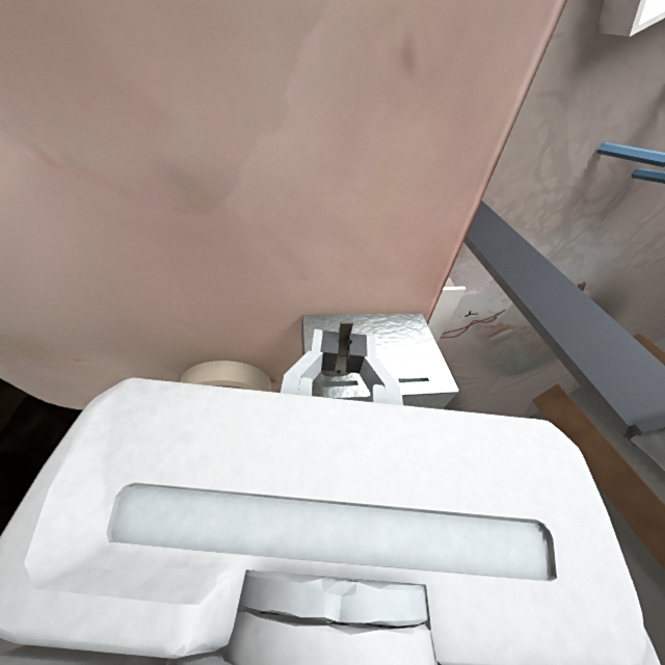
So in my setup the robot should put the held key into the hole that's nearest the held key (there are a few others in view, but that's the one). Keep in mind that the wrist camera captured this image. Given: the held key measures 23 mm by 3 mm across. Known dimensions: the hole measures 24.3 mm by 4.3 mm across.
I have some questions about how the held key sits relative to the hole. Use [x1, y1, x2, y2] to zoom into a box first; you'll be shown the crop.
[270, 290, 390, 410]
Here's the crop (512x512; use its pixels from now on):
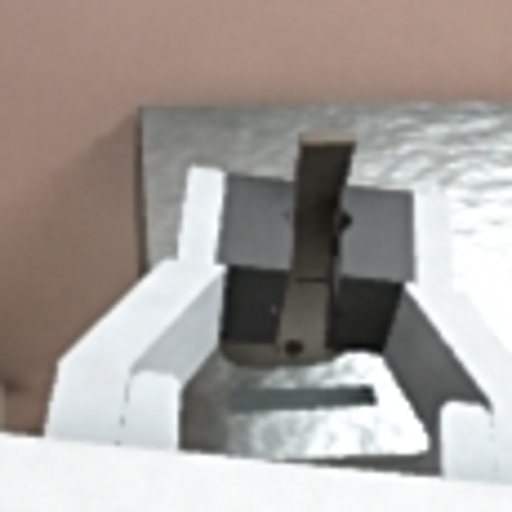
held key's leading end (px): [284, 360]
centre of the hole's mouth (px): [303, 398]
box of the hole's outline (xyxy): [227, 383, 379, 414]
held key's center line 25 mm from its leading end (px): [302, 270]
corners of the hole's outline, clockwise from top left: [227, 390], [374, 383], [379, 406], [229, 414]
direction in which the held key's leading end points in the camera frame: [-0.09, 0.65, 0.75]
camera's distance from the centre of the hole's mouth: 18.7 cm
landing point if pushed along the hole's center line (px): [283, 366]

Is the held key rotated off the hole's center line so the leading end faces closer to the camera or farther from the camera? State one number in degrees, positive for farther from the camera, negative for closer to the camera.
1

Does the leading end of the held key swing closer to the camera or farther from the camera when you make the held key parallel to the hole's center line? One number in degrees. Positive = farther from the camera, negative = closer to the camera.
-1

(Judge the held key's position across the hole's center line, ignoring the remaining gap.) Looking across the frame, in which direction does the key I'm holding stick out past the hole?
To the left.

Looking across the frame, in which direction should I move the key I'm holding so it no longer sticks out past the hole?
To the right.

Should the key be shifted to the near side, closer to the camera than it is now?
Yes

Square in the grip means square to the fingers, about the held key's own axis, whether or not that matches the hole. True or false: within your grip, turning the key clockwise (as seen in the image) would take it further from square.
False

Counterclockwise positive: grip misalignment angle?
+11°
